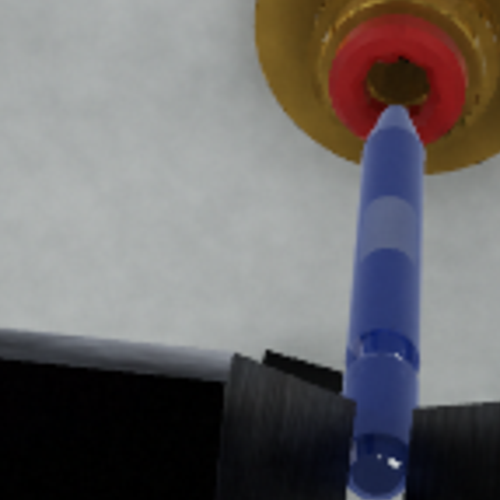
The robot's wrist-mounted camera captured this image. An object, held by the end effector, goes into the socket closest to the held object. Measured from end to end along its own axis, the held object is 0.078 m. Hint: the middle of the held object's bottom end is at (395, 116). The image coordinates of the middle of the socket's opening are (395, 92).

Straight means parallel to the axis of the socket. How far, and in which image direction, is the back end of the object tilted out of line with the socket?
4° to the right
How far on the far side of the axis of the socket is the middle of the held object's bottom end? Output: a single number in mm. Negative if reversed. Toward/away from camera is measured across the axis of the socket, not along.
2
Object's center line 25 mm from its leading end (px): (390, 208)
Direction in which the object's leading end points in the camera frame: [0.08, -0.46, 0.89]
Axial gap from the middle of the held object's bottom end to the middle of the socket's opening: 2 mm
